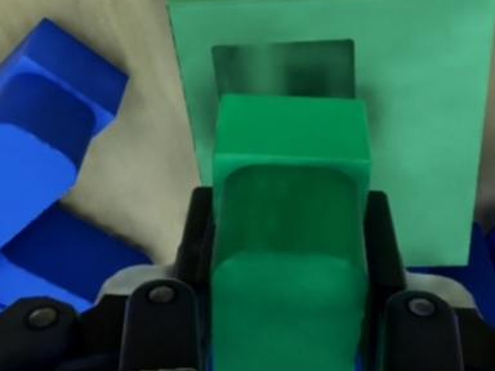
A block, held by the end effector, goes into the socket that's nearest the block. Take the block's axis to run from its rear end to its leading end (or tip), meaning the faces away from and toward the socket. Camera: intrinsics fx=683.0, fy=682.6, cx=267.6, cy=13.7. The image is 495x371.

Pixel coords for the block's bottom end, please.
(286, 197)
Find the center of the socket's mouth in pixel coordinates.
(291, 145)
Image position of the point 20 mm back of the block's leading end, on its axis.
(285, 268)
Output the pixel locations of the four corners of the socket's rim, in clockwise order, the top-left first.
(210, 45), (354, 38), (358, 228), (240, 231)
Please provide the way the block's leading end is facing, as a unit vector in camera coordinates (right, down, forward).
[0.03, -0.54, 0.84]
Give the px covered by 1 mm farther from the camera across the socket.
2.8
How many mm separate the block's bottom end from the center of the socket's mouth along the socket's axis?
16.1 mm
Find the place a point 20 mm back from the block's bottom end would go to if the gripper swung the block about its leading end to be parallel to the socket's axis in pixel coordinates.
(285, 268)
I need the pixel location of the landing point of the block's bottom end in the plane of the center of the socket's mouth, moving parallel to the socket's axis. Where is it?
(287, 150)
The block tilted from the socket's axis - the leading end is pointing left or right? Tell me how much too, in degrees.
0°
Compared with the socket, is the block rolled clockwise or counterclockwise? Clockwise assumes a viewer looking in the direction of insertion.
clockwise
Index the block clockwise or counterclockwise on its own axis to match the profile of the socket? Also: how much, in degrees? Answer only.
6° counterclockwise
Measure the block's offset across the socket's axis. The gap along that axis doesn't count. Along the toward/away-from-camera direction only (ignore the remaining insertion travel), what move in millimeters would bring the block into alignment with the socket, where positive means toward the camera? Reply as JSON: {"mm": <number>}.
{"mm": 1.7}
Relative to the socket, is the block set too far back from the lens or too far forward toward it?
Too far back from the lens, 1.7 mm.
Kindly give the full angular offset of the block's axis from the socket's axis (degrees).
0
